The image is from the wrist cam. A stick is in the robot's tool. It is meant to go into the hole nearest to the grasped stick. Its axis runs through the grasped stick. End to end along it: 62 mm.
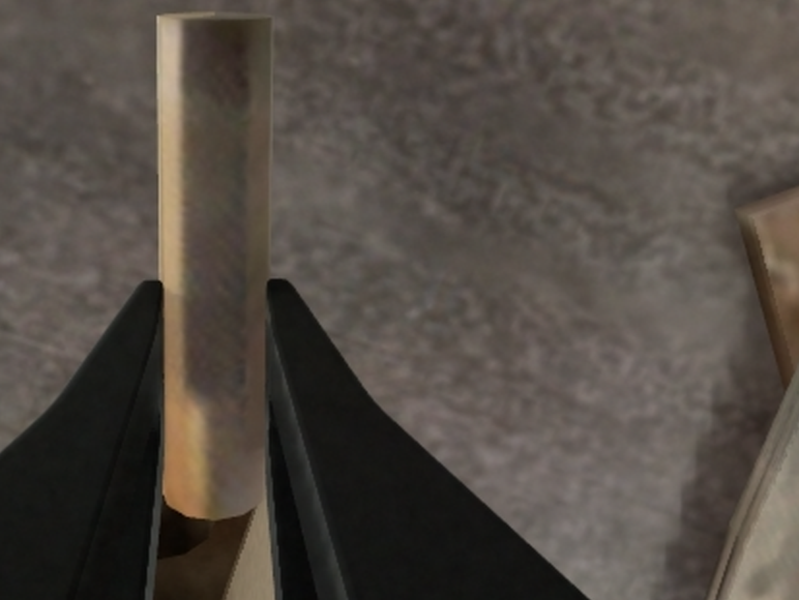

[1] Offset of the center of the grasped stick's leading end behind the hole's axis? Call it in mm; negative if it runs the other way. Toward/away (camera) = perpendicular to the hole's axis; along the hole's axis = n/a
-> -1.1

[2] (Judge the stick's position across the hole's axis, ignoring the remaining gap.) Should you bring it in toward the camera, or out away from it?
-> Out away from it

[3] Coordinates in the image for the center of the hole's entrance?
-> (153, 520)

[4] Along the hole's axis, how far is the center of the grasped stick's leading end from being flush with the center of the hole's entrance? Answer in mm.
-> 5.0 mm

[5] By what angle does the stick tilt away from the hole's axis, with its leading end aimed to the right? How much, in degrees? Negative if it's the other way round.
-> 0

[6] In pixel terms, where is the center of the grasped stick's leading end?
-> (214, 487)

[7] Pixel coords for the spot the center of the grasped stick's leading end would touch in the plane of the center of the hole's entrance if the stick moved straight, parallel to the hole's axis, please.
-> (214, 522)

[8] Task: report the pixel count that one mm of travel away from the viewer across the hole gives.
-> 4.7

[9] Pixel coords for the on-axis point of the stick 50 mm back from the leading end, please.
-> (213, 115)
